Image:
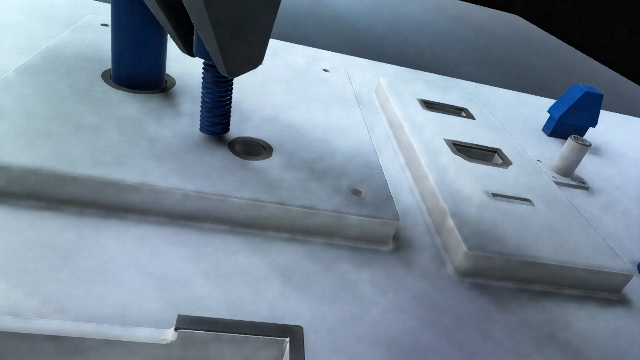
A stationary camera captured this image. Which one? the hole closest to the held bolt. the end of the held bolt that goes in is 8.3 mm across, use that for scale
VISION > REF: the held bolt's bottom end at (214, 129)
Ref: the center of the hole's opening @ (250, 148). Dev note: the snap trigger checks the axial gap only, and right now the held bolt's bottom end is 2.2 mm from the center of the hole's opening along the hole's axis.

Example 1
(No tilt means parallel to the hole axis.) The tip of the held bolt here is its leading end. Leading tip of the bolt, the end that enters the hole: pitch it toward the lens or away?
Away
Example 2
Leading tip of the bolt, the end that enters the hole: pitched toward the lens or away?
Toward the lens
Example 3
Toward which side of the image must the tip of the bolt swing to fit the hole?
Left
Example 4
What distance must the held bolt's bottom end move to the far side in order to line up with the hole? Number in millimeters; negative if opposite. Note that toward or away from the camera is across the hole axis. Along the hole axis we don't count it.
-3.2
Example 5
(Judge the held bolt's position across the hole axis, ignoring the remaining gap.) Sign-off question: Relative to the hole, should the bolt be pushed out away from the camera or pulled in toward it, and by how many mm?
In toward the camera, 3.2 mm
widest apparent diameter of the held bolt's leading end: 31 px
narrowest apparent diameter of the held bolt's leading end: 13 px
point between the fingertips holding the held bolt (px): (216, 61)
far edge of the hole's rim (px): (251, 140)
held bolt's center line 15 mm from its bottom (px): (218, 77)
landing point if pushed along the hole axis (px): (213, 136)
